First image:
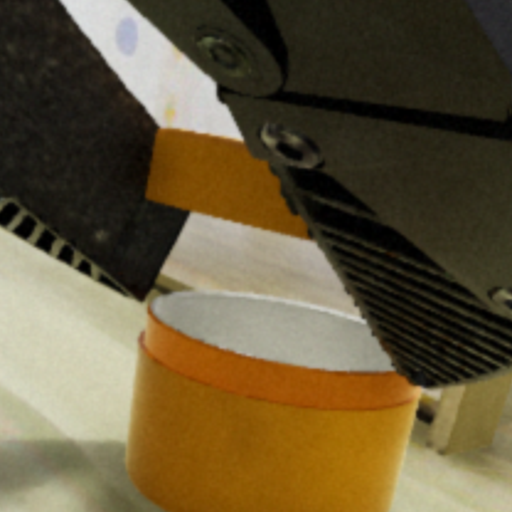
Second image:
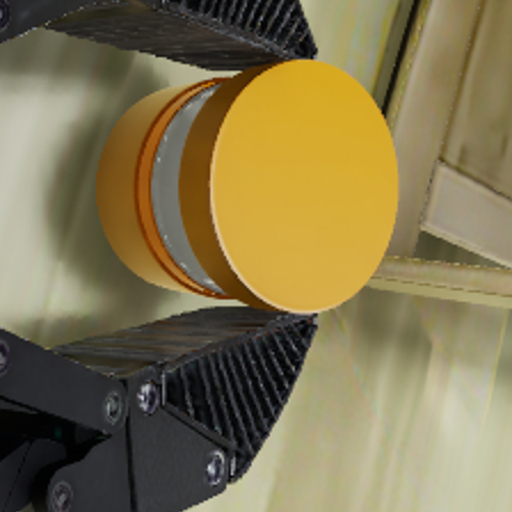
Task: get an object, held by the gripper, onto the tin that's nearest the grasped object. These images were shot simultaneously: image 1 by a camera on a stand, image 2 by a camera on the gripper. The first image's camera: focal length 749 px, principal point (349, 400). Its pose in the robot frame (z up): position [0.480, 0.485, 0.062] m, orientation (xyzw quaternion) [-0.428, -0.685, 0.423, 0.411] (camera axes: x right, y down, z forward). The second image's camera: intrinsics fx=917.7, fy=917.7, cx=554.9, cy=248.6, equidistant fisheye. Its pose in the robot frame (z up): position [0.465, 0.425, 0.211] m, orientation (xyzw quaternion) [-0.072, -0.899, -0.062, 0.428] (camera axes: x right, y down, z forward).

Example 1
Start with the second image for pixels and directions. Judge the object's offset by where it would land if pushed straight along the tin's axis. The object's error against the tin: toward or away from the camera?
Toward
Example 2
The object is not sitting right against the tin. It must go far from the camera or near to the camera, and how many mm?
Far from the camera, by 2.1 mm.
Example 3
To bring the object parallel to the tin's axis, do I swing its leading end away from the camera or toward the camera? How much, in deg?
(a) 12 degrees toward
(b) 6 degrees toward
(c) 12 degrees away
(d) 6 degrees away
d
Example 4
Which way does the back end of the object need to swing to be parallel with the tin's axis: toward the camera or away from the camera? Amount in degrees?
6 degrees toward
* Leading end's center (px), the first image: (299, 234)
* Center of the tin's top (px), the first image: (289, 326)
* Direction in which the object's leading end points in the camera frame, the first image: [-0.23, 0.95, 0.21]
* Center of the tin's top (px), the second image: (247, 188)
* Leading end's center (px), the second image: (279, 187)
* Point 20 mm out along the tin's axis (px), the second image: (296, 188)
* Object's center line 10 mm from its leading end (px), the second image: (310, 186)
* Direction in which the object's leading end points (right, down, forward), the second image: [-0.84, -0.03, 0.55]
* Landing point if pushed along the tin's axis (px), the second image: (239, 187)
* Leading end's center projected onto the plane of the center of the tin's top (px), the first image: (282, 327)
